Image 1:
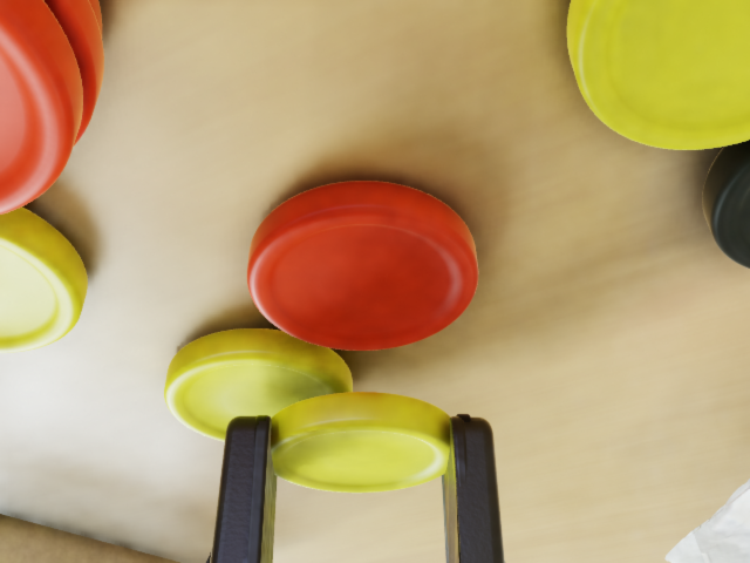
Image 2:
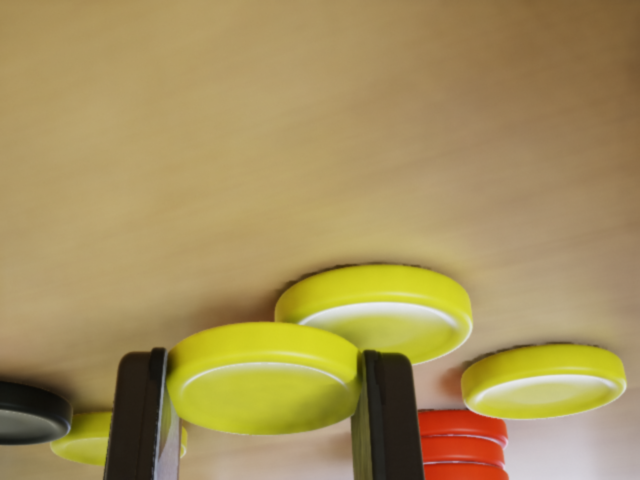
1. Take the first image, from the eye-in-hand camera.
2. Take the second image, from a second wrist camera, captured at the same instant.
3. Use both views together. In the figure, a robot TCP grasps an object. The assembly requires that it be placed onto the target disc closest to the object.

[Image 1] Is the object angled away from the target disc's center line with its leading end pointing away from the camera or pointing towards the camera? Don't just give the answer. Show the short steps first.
Leading end at (360,430)
10 mm back along its center line: (361,489)
If it were straight, that would be at (361,487)
The difference has a component of 2.2 px away from the camera
At about 2.6 px/mm, that's 2.2 / 2.6 = 0.8 mm
Its tail end leans asin(0.8 / 10) = 5° that way, so its leading end points towards the camera
Final answer: Towards
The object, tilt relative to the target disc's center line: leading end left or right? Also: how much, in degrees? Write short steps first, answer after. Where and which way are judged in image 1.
Leading end at (360,430)
10 mm back along its center line: (361,489)
If it were straight, that would be at (361,487)
The difference has a component of 0.3 px right
At about 6.28 px/mm, that's 0.3 / 6.28 = 0.0 mm
Its tail end leans asin(0.0 / 10) = 0° that way
Final answer: 0°
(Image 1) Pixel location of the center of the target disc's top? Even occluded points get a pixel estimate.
(259,406)
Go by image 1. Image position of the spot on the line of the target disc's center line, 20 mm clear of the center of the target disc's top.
(249,522)
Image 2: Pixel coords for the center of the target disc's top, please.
(373,338)
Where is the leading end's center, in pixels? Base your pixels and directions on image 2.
(265,366)
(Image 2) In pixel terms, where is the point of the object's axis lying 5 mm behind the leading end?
(265,396)
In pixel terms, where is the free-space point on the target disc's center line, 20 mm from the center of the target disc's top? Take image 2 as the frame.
(380,465)
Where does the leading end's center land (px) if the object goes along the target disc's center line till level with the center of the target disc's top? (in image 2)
(266,339)
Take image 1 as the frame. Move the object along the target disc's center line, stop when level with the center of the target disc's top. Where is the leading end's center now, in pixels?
(360,405)
